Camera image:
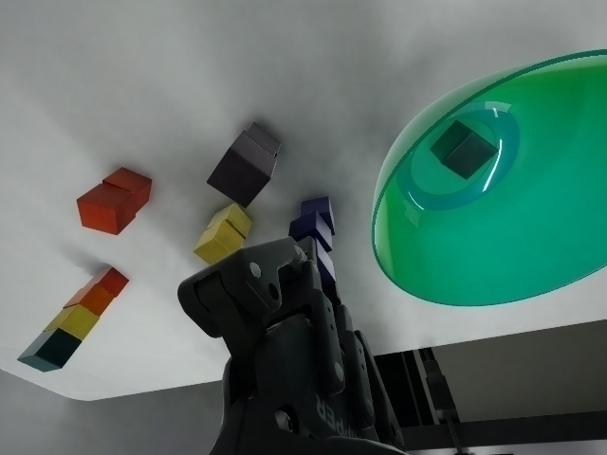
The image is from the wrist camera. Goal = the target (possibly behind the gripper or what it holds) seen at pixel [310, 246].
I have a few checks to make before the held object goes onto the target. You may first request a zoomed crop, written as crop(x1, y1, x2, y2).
crop(250, 200, 350, 300)
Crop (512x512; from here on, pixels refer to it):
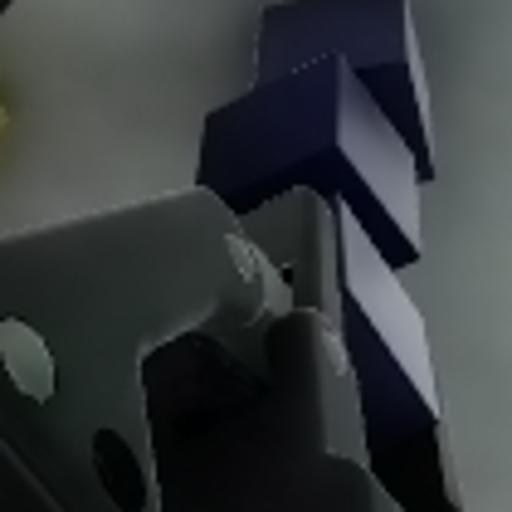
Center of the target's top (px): (306, 238)
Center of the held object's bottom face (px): (305, 294)
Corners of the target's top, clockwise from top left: (186, 214), (336, 143), (424, 261), (279, 322)
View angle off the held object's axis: 33 deg
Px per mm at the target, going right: 6.7
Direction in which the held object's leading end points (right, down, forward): [0.00, -0.44, 0.90]
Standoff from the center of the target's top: 7.2 mm
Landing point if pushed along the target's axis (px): (307, 261)
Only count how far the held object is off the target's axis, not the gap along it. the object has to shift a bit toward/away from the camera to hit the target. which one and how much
toward, 4.7 mm
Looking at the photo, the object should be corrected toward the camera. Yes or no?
Yes
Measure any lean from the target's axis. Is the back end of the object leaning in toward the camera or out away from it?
toward
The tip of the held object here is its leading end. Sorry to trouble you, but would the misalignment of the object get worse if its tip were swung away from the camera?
Yes
